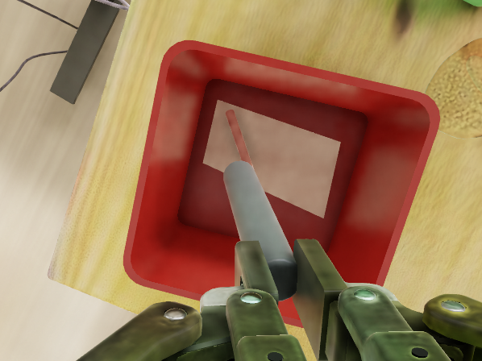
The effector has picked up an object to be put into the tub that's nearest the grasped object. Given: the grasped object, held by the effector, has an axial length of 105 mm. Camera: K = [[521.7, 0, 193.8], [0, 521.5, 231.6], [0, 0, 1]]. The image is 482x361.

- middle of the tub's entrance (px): (269, 196)
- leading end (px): (238, 175)
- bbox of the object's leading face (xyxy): [223, 159, 254, 189]
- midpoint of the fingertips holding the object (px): (274, 267)
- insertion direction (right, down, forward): [0.11, -0.26, 0.96]
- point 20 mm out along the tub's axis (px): (270, 204)
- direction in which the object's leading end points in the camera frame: [-0.04, -0.42, 0.91]
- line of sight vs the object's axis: 20 degrees
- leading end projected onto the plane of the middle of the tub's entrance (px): (239, 173)
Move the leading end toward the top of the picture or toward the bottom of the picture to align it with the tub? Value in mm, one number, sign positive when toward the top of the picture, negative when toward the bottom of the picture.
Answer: -11.6
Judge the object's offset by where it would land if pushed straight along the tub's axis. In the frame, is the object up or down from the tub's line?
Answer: It's up from the line in the frame.
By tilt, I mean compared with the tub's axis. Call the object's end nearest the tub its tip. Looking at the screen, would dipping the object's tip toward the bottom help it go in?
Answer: Yes
